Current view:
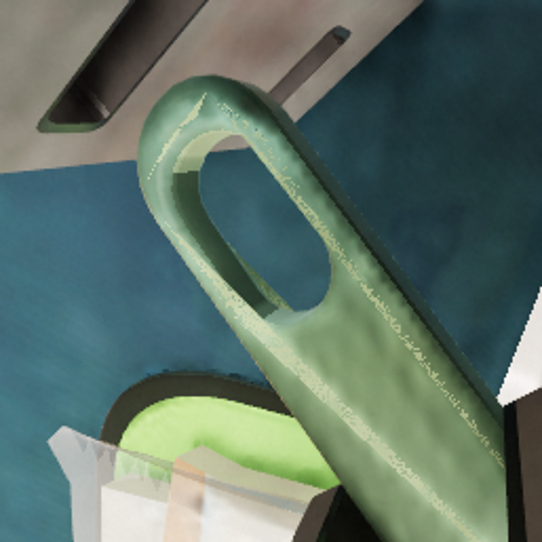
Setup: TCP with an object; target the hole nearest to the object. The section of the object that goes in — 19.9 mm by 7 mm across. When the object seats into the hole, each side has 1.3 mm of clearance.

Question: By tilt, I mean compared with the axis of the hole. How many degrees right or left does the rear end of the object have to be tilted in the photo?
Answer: 4° right.

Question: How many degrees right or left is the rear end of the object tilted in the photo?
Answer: 4° left.

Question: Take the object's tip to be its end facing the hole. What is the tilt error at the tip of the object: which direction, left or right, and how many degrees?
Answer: Right, 4°

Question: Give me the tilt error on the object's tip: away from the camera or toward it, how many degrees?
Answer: Away from the camera, 2°

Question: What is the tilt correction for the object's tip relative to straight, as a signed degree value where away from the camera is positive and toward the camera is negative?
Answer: -2°

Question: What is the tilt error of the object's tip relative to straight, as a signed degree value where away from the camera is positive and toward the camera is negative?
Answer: +2°

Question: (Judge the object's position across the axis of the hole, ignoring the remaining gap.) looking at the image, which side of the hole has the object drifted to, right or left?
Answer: right

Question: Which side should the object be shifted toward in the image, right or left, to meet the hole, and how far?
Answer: Left, 1 mm
